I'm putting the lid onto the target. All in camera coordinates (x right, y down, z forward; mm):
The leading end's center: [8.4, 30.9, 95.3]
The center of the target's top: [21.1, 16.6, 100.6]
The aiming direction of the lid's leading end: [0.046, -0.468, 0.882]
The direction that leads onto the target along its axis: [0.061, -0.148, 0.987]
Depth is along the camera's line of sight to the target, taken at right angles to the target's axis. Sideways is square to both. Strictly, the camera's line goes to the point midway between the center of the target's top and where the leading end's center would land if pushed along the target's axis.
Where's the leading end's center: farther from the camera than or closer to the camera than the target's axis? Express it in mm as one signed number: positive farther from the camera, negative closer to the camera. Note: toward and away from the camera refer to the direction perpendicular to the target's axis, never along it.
10.1

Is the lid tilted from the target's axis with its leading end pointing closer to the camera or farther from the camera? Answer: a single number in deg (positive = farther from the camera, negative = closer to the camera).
-19.0

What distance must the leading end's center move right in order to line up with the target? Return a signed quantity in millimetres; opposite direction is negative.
15.0

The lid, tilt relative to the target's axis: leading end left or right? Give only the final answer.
right
